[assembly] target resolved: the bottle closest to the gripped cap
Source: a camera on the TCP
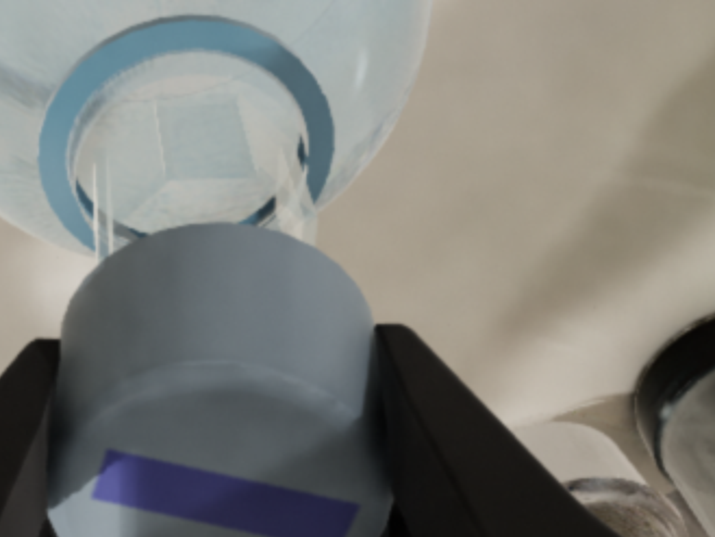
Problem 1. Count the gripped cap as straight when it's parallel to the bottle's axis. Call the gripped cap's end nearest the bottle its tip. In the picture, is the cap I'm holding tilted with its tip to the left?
No
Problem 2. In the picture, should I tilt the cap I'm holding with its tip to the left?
Yes
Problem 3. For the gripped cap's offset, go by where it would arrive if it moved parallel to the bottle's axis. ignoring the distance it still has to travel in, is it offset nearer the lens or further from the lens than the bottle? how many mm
further from the lens, 2.0 mm
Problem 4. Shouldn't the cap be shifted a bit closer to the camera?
Yes
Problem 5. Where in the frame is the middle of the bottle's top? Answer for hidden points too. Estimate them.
(207, 258)
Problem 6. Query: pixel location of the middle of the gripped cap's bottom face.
(218, 350)
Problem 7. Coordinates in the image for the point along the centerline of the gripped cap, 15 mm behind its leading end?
(218, 481)
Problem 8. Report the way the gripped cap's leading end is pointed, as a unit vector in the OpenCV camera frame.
[0.01, -0.47, 0.88]
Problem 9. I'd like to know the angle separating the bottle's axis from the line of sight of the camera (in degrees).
37.6°
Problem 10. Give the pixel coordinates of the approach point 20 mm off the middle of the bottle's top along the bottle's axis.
(234, 404)
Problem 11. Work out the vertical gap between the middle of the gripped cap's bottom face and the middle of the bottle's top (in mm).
11.0 mm
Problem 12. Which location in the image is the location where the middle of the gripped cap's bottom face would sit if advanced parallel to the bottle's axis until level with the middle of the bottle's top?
(204, 275)
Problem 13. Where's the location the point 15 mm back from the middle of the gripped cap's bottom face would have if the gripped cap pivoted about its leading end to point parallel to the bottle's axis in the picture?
(241, 478)
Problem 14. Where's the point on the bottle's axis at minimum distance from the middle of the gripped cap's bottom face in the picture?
(221, 332)
